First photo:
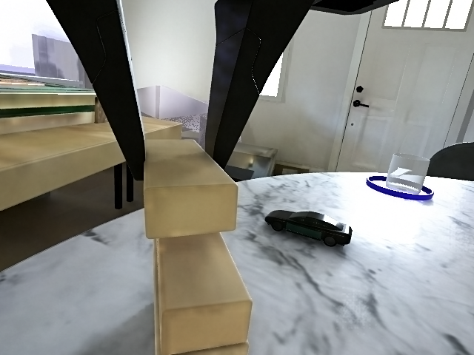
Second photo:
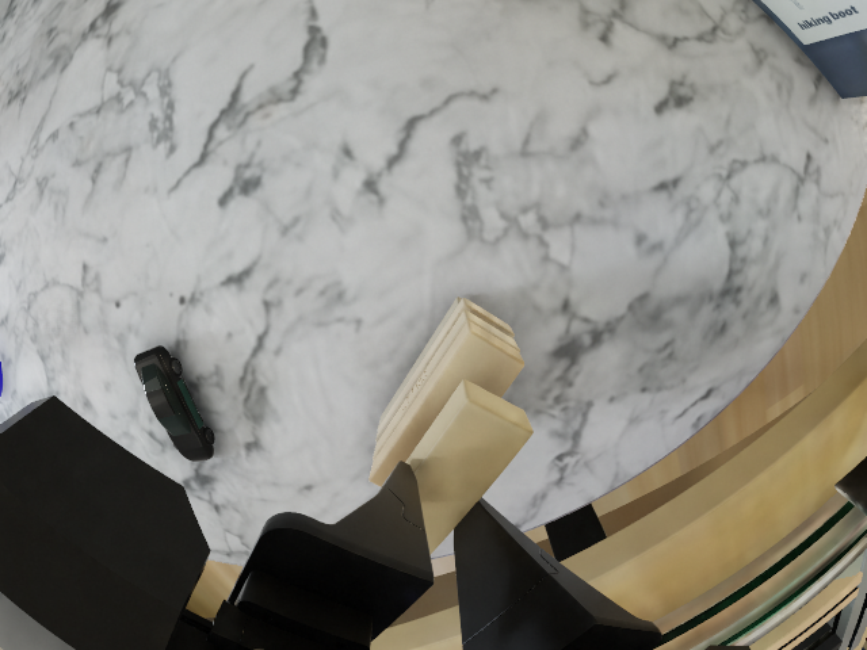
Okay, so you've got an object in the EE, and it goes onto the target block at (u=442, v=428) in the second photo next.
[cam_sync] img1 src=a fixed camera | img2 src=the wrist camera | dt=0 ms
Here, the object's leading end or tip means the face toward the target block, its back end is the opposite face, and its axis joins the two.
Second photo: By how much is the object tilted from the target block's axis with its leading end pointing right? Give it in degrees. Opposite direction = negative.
-2
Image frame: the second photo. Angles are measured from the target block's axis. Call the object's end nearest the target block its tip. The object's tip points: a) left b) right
a
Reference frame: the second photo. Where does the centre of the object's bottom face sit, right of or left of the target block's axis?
Left
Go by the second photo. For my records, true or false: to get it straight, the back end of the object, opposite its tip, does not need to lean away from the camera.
True
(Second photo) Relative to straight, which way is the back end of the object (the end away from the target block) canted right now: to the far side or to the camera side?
Far side
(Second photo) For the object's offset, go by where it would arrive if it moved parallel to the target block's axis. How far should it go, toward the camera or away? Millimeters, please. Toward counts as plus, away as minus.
+12.4 mm
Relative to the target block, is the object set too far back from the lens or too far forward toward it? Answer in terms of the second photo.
Too far back from the lens, 12.4 mm.
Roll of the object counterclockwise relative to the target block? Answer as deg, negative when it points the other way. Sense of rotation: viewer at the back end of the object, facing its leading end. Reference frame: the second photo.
1
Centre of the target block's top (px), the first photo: [191, 235]
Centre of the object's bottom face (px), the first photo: [178, 190]
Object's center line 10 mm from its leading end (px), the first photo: [178, 165]
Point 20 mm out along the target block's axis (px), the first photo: [194, 184]
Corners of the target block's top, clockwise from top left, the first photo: [155, 198], [205, 198], [255, 301], [160, 313]
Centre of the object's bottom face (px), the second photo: [434, 476]
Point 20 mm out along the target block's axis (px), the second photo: [443, 457]
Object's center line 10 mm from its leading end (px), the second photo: [435, 494]
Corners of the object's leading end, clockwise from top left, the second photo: [463, 377], [525, 410], [412, 550], [357, 527]
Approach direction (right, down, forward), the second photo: [0.00, -0.26, 0.96]
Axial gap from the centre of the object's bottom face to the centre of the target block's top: 13.3 mm
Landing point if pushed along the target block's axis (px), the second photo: [434, 456]
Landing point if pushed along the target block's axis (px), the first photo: [177, 221]
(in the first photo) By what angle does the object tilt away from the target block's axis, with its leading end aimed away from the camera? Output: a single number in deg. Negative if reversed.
-1
